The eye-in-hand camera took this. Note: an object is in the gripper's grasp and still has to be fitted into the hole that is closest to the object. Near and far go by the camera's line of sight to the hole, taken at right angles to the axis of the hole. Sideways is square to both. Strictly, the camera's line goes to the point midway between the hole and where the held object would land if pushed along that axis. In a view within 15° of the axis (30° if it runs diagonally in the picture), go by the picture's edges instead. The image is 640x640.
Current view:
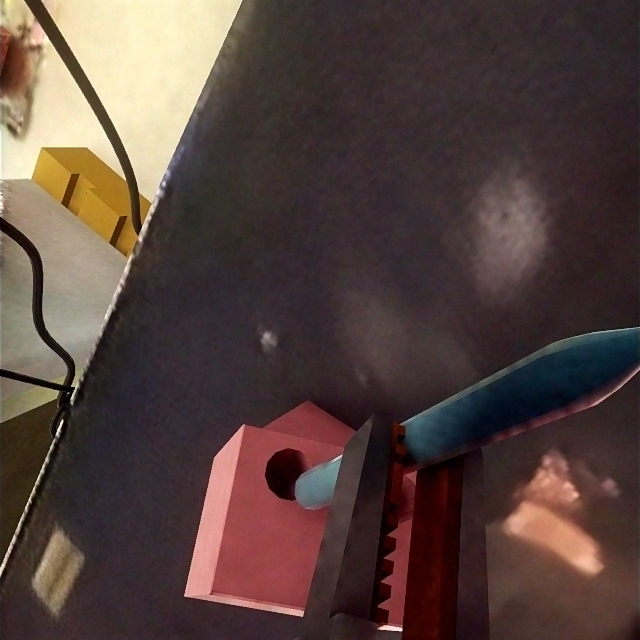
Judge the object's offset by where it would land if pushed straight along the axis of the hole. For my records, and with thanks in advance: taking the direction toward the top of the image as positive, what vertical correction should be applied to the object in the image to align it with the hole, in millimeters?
+7.3 mm
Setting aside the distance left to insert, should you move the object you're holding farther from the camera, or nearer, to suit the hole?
Nearer
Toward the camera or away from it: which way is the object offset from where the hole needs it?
Away
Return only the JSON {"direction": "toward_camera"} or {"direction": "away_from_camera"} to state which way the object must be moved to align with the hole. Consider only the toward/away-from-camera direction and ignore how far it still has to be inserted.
{"direction": "toward_camera"}
